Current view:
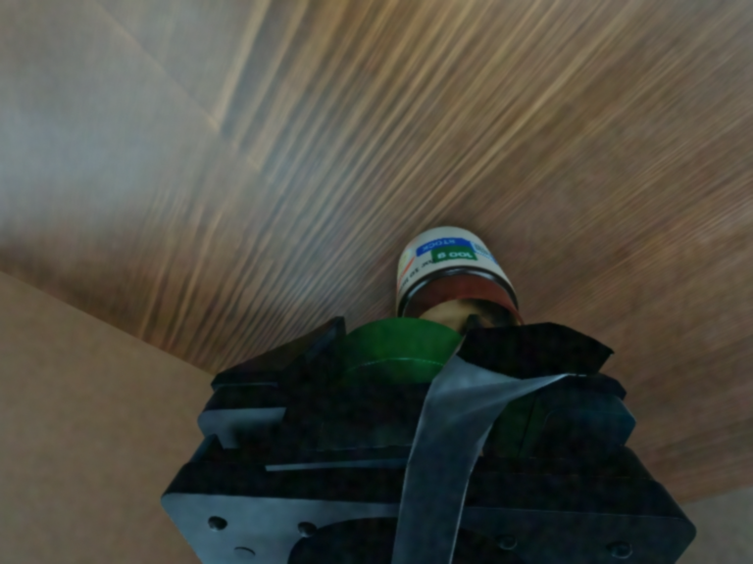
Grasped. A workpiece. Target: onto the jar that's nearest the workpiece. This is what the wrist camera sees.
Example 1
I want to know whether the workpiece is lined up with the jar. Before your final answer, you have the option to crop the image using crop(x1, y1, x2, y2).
crop(210, 170, 580, 540)
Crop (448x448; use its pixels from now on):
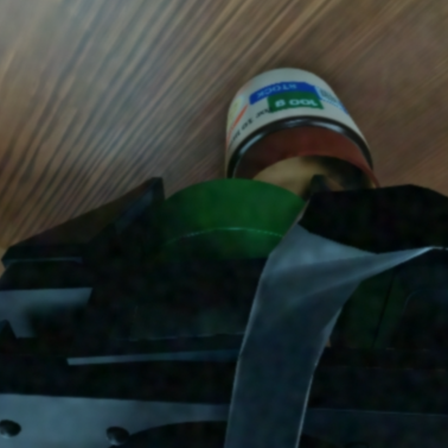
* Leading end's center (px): (234,237)
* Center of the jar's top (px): (306,211)
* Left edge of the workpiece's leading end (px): (154,243)
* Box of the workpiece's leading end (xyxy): [151, 178, 321, 281]
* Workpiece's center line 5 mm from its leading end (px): (234,248)
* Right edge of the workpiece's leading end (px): (321,232)
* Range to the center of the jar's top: 14.9 cm
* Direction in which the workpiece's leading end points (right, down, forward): [0.07, -0.62, 0.78]
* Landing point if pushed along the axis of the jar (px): (234,219)
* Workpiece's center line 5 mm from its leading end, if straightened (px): (234,247)

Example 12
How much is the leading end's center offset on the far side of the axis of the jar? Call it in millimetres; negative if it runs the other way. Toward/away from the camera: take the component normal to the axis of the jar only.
0.6

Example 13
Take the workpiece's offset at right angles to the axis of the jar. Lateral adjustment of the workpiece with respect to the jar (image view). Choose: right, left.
Right

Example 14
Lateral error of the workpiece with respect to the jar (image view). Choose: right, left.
Left

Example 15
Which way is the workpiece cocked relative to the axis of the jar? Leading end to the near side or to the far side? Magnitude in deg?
7° to the near side

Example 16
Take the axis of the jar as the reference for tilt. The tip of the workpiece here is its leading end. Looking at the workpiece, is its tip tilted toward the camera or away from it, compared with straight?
toward

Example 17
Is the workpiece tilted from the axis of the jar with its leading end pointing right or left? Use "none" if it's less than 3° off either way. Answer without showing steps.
none

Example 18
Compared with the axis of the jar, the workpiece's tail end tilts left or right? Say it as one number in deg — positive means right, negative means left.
-1
